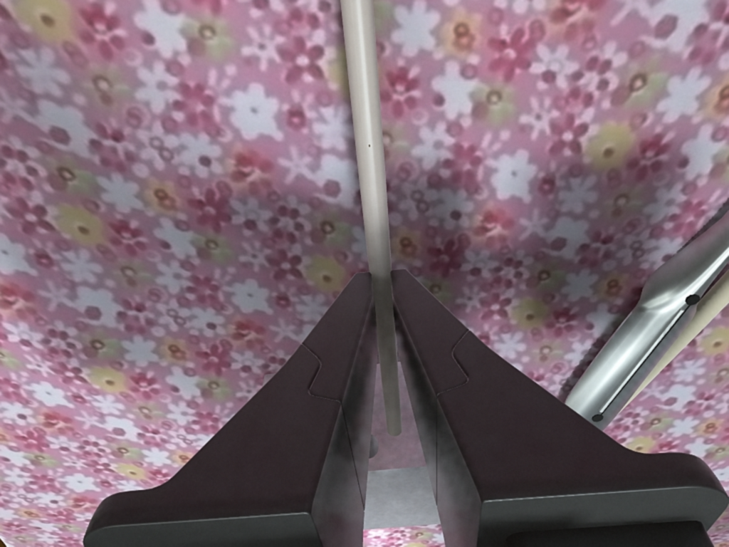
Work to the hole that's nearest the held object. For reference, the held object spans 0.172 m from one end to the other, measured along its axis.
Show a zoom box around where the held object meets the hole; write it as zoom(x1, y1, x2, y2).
zoom(280, 300, 450, 470)
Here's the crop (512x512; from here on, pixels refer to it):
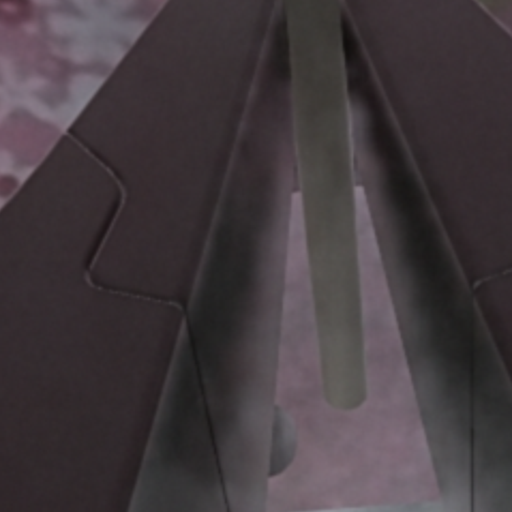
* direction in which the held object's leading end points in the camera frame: [0.09, 0.88, 0.47]

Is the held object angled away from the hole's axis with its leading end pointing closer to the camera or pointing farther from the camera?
closer

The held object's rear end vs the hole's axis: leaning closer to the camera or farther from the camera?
farther
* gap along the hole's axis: 9.5 mm
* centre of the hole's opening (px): (253, 441)
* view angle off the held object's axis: 44.8°
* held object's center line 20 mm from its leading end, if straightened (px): (329, 262)
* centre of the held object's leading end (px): (346, 396)

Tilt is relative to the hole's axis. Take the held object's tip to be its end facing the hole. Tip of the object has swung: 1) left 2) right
1

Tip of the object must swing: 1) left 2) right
2
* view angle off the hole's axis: 34.6°

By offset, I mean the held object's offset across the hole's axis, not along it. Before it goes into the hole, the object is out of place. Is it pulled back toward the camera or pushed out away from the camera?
Pulled back

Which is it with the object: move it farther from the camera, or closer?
Move it farther from the camera, 3.2 mm.
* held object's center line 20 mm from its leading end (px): (331, 236)
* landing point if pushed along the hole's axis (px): (352, 453)
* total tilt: 9.3°
